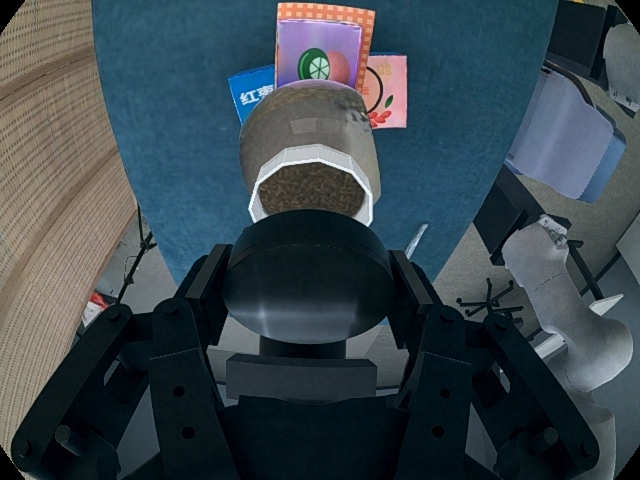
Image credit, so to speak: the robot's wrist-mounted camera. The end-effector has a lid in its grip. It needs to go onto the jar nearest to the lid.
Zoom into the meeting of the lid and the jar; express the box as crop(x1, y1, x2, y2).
crop(200, 140, 430, 370)
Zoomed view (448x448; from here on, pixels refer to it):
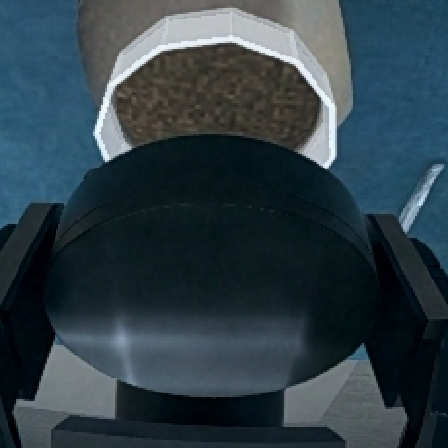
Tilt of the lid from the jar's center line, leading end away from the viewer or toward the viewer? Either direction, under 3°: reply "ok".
away
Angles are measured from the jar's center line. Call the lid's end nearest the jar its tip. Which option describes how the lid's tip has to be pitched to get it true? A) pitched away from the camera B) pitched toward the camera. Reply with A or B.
B
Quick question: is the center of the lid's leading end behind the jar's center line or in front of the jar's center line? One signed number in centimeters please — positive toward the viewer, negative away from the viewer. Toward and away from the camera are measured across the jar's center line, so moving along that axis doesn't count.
-0.8
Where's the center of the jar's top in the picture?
(216, 144)
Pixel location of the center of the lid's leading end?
(212, 259)
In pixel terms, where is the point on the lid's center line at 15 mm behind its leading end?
(211, 318)
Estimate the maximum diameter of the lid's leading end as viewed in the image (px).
306 px
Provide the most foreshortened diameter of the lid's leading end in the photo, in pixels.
205 px
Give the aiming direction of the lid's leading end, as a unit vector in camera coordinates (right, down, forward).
[-0.02, -0.67, 0.74]
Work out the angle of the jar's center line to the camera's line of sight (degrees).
41°
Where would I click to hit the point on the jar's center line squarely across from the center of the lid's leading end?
(213, 235)
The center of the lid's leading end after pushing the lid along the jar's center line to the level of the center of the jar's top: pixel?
(214, 169)
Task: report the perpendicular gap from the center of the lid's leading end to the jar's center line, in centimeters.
0.8 cm
